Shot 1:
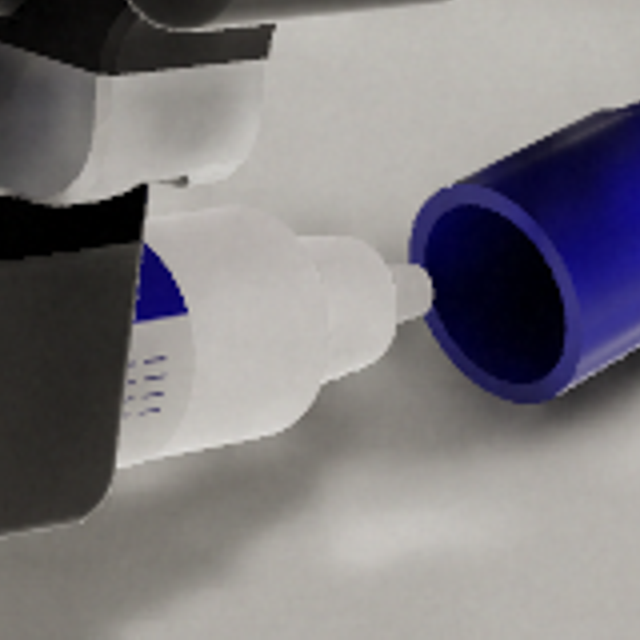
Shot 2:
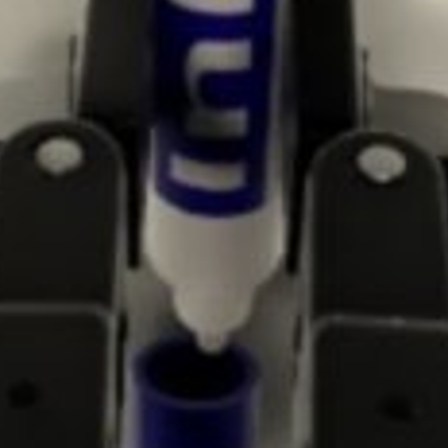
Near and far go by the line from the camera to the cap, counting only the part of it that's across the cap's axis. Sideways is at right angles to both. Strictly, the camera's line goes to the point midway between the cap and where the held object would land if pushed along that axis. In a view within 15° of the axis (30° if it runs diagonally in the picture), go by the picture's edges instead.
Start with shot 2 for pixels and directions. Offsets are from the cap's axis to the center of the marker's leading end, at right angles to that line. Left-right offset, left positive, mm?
-2.0 mm
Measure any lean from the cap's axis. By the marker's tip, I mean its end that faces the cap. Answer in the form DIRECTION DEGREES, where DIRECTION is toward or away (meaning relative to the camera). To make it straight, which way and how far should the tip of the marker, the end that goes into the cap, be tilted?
toward 16
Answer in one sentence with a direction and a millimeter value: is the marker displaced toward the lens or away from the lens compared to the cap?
It is displaced 2.5 mm toward the lens.
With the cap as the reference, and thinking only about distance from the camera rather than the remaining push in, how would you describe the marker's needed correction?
Further from the camera
